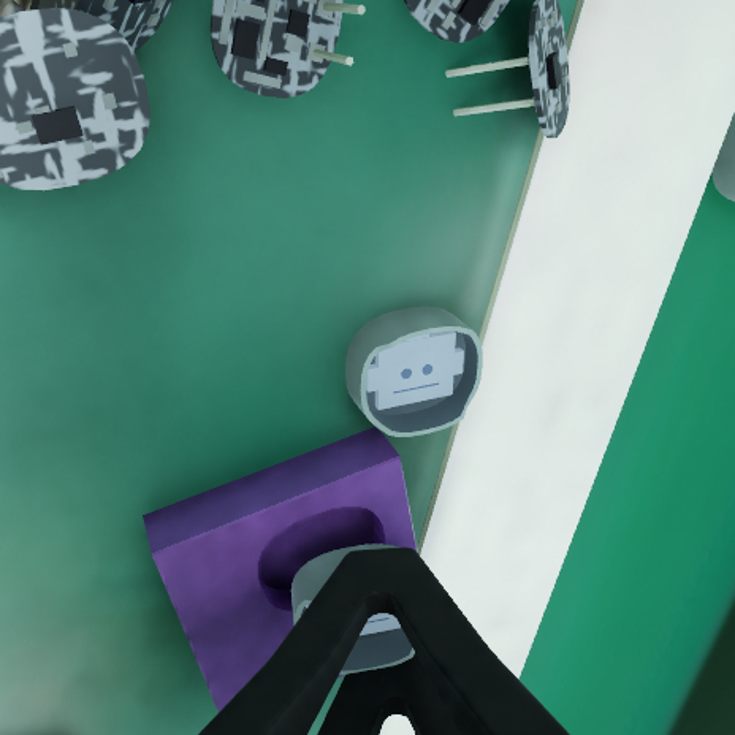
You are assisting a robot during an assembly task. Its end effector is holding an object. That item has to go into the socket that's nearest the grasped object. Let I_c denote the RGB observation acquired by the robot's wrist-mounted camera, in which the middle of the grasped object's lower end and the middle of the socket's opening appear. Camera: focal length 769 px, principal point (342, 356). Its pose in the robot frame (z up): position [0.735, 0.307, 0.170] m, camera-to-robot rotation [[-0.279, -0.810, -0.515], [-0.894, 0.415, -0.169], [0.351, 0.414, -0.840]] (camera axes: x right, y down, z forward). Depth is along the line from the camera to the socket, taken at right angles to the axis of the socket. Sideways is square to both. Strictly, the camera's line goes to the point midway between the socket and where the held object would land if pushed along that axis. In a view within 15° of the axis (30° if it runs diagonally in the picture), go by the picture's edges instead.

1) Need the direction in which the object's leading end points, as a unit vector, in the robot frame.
[-0.03, -0.24, -0.97]
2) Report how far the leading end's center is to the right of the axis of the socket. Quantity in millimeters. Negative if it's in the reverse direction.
3.5
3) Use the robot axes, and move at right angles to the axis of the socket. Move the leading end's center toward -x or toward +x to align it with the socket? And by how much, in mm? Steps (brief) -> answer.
Move to the right ≈ -3.5 mm, along [0.07, -1.00, 0.00]
Move away from the viewer ≈ -6.4 mm, along [-1.00, -0.07, 0.00]
x: -3.5 × 0.07 + -6.4 × -1.0 = 6.2 mm
Final answer: 6.2 mm +x
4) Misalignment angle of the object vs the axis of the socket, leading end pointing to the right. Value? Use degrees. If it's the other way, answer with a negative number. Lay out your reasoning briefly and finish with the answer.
Leading end at (357, 587)
10 mm back along its center line: (363, 622)
If it were straight, that would be at (374, 619)
The difference has a component of 11.3 px to the left
At about 4.82 px/mm, that's 11.3 / 4.82 = 2.3 mm
Its rear end leans asin(2.3 / 10) = 13° that way, so its leading end points to the right
Final answer: 13
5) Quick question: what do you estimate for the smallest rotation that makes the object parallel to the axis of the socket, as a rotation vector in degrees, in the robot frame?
[14, -2, 0]
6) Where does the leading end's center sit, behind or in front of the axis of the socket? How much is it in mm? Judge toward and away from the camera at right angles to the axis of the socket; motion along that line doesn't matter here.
6.4 mm behind
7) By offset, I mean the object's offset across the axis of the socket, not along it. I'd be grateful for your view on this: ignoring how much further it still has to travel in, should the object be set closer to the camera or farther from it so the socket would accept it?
closer
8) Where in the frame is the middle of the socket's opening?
(323, 559)
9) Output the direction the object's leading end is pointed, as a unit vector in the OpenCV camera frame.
[-0.12, -0.47, 0.87]
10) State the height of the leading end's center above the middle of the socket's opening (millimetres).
6.0
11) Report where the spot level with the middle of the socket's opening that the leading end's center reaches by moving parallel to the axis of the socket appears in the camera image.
(347, 570)
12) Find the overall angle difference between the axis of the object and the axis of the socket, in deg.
14
